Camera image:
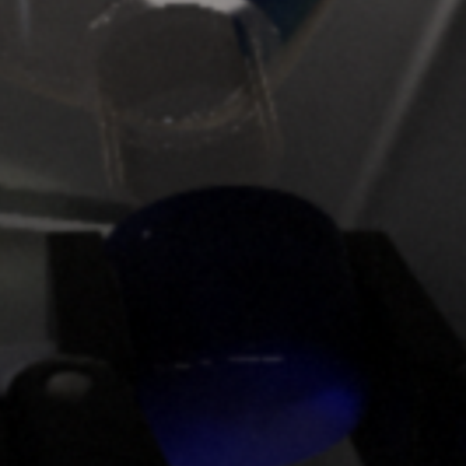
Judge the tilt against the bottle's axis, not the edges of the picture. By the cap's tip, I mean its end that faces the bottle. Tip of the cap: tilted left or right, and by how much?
Right by 3°

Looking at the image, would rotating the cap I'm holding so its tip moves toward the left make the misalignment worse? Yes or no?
No

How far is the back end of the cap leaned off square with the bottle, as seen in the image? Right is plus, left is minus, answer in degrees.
-3°

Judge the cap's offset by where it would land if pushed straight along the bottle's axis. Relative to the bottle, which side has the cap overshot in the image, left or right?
Right

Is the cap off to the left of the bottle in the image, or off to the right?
It's off to the right.

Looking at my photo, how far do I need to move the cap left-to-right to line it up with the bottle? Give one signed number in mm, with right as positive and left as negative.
-1 mm

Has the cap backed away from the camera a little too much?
No

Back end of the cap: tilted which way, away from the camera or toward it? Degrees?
Away from the camera, 10°
